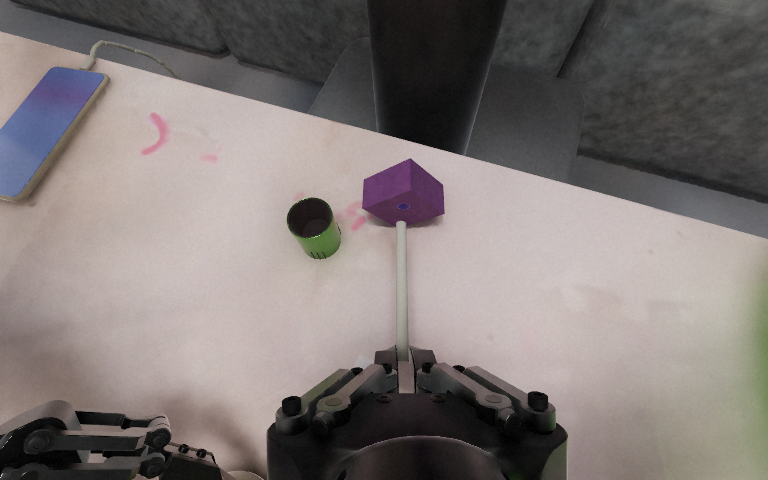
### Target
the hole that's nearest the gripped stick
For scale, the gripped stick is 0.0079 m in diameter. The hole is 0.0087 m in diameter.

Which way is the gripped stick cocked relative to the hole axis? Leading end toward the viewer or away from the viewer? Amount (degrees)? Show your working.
If it were straight, the gripped stick would be seen about 64° from end-on
It's seen about 55° from end-on
Its tail end leans 64 - 55 = 9° toward the viewer, so its leading end points away from the viewer
Answer: away, 9°
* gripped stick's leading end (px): (401,223)
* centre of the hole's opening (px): (403,206)
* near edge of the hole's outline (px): (403,203)
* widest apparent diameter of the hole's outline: 11 px
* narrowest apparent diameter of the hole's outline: 5 px
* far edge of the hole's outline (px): (403,209)
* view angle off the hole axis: 61°
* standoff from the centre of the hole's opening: 12.9 mm
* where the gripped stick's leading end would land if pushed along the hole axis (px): (401,208)
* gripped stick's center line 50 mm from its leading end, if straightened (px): (400,286)
